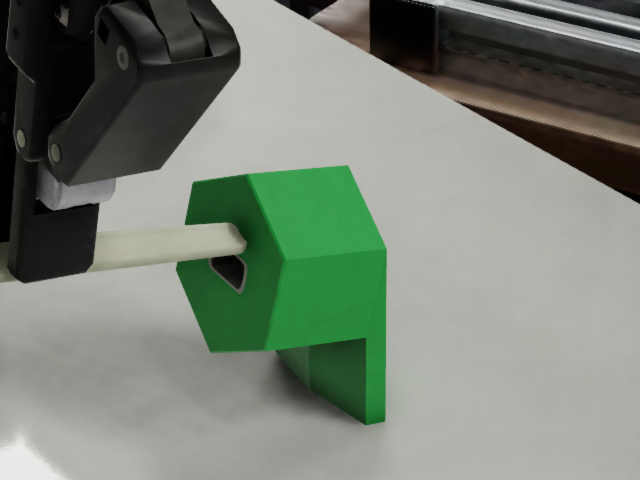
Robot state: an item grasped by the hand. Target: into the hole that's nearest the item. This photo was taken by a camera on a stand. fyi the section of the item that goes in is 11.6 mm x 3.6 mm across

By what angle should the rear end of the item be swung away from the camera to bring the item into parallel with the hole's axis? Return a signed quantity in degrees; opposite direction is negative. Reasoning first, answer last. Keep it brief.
If it were straight, the item would be seen about 57° from end-on
It's seen about 58° from end-on
Its rear end leans 58 - 57 = 1° further from the camera, so its leading end points nearer to the camera
Final answer: -1

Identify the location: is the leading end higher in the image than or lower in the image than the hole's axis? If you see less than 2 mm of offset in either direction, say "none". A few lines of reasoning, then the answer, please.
Leading end at (240, 237), hole at (227, 265)
Gap along the axis ≈ 0.6 mm
Pushed straight in, it lands at (242, 237)
Its miss has a component of 25.9 px toward the top of the picture
Scale that way ≈ 3.62 px/mm
Offset = 25.9 / 3.62 = 7.2 mm
Final answer: Higher

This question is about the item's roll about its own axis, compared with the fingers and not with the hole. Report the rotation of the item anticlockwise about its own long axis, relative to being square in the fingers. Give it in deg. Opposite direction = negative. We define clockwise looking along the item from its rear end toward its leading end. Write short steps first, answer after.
Across its leading end, its midline runs from (232, 225) to (248, 249)
Square in the fingers, that would run from (231, 228) to (249, 246)
So it's rolled about 12° clockwise
Final answer: -12

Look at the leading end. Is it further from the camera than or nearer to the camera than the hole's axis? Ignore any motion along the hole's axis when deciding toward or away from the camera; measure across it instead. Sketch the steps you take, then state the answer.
Leading end at (240, 237), hole at (227, 265)
Gap along the axis ≈ 0.6 mm
Pushed straight in, it lands at (242, 237)
Its miss has a component of 17.7 px nearer to the camera
Scale that way ≈ 1.97 px/mm
Offset = 17.7 / 1.97 = 9.0 mm
Final answer: Nearer

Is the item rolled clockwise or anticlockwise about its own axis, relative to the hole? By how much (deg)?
Clockwise, 16°

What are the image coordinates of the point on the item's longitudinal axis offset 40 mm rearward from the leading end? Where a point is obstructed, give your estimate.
(113, 249)

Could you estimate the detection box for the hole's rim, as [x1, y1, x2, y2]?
[211, 242, 243, 288]

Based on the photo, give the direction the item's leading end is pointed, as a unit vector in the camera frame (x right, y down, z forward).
[0.83, -0.08, 0.55]

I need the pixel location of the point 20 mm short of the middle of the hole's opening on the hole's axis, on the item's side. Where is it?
(166, 272)

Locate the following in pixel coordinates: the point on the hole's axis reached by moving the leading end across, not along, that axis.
(225, 265)
